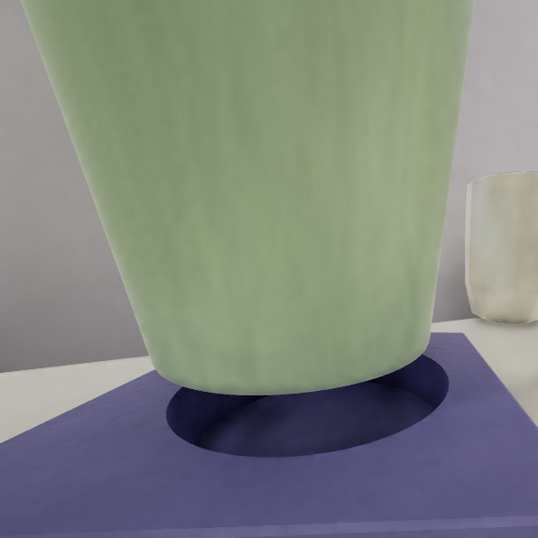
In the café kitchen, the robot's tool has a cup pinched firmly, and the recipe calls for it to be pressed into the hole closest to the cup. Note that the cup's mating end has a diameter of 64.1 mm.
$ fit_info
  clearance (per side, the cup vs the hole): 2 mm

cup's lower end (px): [310, 345]
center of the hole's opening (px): [325, 376]
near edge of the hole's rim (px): [333, 451]
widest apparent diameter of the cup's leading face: 270 px
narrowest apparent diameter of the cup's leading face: 76 px
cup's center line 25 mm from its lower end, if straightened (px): [303, 245]
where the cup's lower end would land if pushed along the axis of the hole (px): [312, 381]

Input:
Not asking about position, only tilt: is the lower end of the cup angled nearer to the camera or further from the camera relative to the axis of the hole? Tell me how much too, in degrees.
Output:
0°

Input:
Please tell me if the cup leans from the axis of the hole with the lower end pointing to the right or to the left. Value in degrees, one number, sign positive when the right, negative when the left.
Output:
0

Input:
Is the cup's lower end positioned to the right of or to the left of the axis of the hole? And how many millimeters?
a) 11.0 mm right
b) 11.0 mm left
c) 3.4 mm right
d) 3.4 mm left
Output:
d

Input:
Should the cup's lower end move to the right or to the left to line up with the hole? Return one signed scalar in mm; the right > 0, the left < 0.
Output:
+3.4
